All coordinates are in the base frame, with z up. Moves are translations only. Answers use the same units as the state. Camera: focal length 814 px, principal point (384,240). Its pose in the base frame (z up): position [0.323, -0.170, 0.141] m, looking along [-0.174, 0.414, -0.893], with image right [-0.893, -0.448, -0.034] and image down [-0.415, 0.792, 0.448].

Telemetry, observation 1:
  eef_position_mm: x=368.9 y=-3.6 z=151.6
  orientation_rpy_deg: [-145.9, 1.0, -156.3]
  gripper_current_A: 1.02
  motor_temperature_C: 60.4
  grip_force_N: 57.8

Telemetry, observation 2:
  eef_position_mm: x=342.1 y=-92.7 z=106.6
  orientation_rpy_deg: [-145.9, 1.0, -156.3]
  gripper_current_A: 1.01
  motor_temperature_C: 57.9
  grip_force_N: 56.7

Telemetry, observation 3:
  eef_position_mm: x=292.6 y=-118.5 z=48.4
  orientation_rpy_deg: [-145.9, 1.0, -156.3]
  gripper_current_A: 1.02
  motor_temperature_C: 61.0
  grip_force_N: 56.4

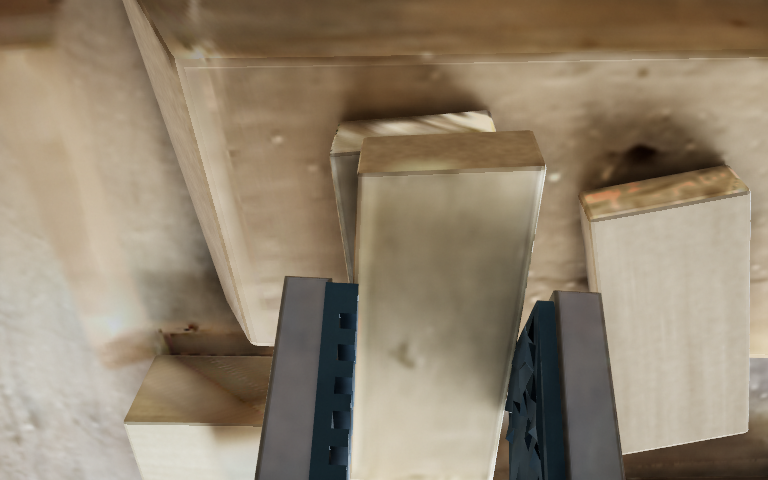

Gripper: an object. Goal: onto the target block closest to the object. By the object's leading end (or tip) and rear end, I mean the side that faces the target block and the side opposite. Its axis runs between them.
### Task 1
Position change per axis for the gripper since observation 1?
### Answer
x=-76.3 y=-114.9 z=-103.2
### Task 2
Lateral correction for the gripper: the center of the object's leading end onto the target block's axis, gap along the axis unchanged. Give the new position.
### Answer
x=293.1 y=-118.3 z=48.4
